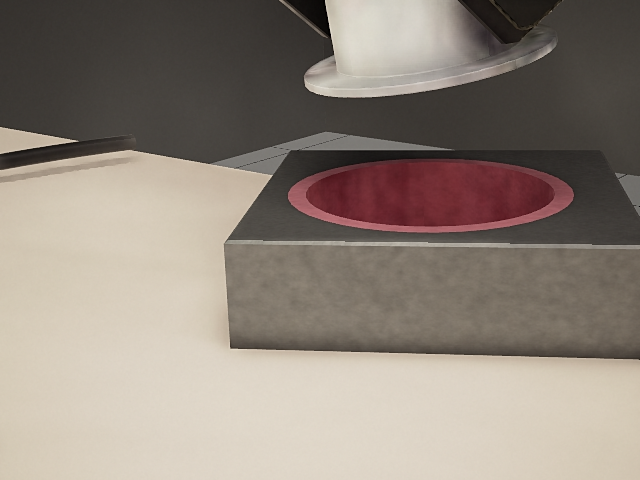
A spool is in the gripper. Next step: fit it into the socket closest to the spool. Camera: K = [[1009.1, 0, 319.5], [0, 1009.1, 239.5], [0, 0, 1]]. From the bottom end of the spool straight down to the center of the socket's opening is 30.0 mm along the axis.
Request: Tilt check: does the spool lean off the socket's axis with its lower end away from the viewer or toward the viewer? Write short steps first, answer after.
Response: If it were straight, the spool would be seen about 82° from end-on
It's seen about 79° from end-on
Its rear end leans 82 - 79 = 3° toward the viewer, so its lower end points away from the viewer
Answer: Away
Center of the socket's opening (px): [428, 190]
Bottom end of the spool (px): [429, 64]
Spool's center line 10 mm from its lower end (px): [422, 20]
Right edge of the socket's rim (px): [554, 190]
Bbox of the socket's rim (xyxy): [305, 162, 554, 226]
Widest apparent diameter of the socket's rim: 248 px
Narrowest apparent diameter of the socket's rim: 64 px
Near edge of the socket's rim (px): [428, 227]
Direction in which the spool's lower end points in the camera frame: [0.19, 0.92, 0.33]
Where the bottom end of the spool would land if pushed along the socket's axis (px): [429, 190]
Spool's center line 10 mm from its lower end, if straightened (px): [429, 19]
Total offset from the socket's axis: 0.2 mm
